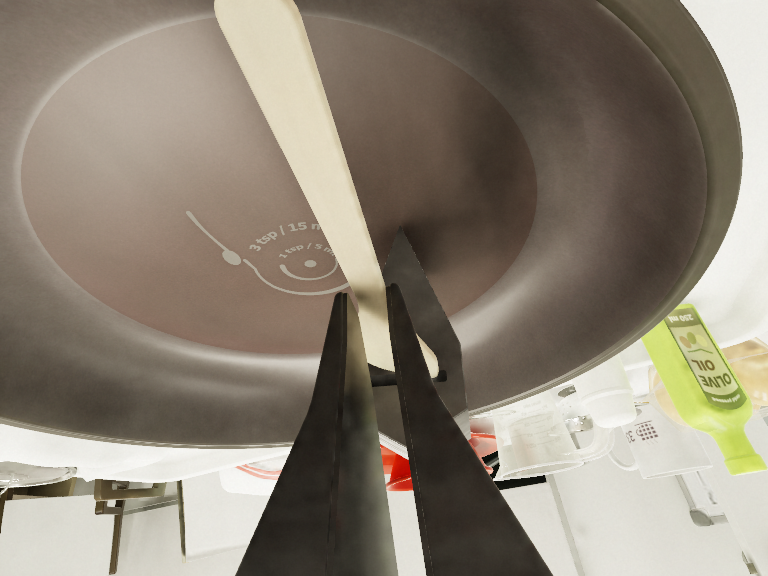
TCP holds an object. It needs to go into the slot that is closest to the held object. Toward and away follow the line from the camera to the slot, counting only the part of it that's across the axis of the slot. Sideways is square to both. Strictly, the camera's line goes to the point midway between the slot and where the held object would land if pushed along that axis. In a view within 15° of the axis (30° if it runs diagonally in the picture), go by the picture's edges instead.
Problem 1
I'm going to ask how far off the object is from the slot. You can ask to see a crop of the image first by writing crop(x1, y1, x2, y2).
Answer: crop(280, 180, 520, 420)
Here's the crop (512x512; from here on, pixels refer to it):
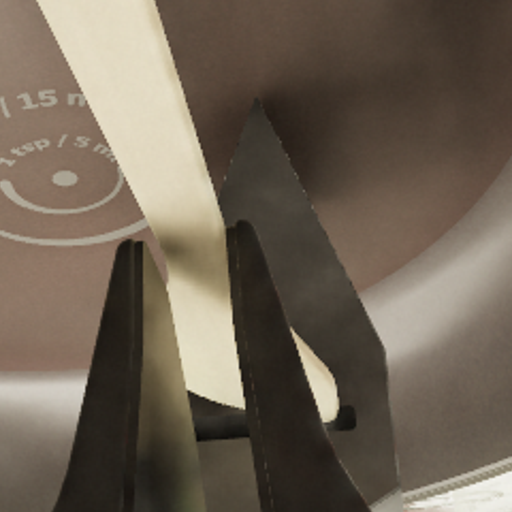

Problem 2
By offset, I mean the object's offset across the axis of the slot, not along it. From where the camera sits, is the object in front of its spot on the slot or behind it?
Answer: behind

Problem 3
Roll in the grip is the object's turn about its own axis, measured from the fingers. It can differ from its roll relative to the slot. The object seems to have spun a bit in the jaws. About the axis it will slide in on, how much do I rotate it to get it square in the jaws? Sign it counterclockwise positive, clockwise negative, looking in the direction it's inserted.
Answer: 22°

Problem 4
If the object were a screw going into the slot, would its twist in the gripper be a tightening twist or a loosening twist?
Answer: It would be a tightening twist of 22 degrees.

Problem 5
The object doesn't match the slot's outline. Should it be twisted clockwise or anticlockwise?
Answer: anticlockwise

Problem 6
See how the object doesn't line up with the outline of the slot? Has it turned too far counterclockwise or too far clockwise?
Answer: clockwise

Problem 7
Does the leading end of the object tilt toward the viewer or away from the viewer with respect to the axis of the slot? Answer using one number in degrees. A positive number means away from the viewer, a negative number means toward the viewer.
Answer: 2

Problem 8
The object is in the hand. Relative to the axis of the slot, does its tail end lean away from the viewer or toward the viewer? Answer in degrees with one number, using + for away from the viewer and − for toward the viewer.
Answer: -2

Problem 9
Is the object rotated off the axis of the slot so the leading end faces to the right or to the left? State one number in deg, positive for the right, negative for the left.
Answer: -1

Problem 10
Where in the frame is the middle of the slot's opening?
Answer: (268, 423)

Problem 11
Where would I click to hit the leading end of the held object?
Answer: (260, 407)

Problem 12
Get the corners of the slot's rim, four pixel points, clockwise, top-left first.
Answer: (184, 418), (354, 405), (357, 429), (184, 442)

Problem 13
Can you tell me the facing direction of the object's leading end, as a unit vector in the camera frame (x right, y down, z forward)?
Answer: [0.16, 0.48, 0.86]

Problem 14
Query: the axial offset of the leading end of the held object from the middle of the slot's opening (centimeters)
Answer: 0.4 cm

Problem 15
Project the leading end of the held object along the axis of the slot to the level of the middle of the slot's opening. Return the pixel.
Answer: (264, 414)

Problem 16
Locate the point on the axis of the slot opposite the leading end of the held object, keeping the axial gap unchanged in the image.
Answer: (265, 417)
